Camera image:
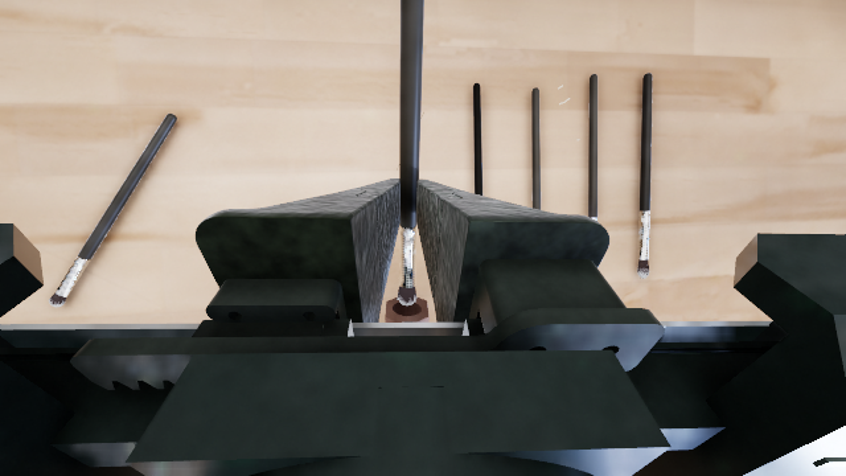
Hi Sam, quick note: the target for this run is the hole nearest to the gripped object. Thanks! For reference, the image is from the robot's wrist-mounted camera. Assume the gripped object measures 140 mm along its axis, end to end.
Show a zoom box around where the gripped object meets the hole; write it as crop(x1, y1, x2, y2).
crop(330, 200, 470, 340)
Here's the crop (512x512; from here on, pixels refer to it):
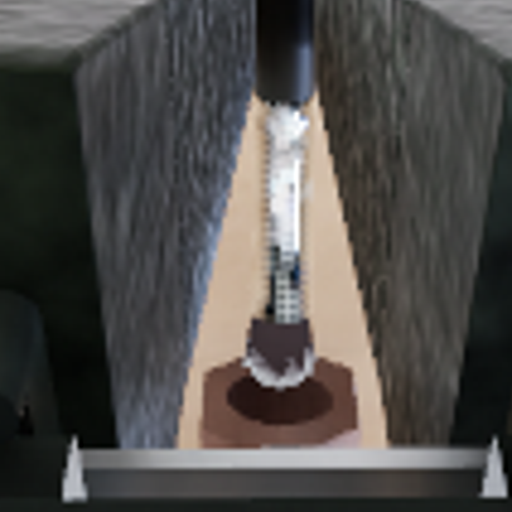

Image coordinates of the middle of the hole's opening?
(280, 398)

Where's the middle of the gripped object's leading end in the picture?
(280, 385)

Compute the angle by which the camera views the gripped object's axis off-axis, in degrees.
41 degrees

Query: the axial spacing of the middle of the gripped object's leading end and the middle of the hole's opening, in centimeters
0.2 cm

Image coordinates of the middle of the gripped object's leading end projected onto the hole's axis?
(280, 387)

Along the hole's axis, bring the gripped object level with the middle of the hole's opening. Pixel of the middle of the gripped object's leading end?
(280, 395)

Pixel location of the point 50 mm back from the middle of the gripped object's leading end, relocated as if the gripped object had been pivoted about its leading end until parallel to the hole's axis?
(284, 81)

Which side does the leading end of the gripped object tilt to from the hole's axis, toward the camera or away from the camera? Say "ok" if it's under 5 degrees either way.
away
